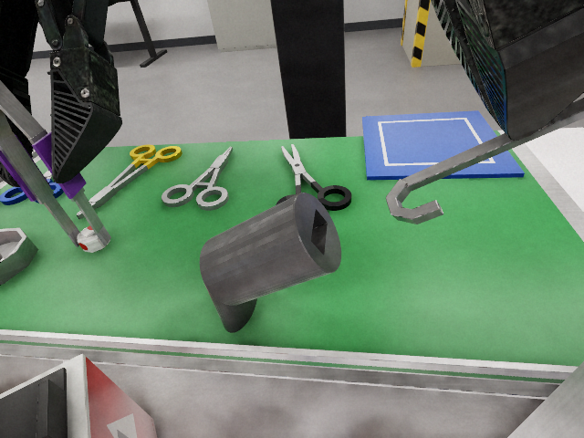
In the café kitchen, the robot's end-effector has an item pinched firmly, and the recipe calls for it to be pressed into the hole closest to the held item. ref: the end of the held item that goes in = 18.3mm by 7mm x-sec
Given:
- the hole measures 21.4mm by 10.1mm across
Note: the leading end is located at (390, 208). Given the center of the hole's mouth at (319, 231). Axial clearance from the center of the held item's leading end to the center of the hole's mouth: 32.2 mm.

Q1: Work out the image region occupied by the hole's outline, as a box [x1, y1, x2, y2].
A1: [310, 208, 327, 255]

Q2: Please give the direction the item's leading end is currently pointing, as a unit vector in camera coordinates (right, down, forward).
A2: [-0.79, 0.37, 0.48]

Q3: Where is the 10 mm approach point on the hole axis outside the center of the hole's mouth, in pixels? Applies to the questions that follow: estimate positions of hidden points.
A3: (338, 223)

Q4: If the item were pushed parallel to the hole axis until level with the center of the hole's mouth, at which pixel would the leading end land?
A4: (324, 236)

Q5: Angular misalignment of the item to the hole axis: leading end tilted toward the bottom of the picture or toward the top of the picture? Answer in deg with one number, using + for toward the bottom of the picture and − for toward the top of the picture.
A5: 0

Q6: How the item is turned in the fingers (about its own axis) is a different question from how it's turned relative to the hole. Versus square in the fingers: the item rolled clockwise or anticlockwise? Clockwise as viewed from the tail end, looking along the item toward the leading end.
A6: anticlockwise

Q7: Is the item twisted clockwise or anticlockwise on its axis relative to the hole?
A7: anticlockwise

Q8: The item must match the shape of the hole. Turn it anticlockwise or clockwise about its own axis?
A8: clockwise

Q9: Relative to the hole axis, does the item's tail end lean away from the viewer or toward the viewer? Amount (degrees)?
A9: 0°

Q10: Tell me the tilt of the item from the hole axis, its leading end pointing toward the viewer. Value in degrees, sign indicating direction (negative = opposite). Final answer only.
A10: 0

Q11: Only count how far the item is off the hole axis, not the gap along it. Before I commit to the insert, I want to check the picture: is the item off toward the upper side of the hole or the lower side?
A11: It's off toward the lower side in the picture.

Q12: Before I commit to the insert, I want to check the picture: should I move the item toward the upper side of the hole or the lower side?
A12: Move it toward the upper side in the picture.
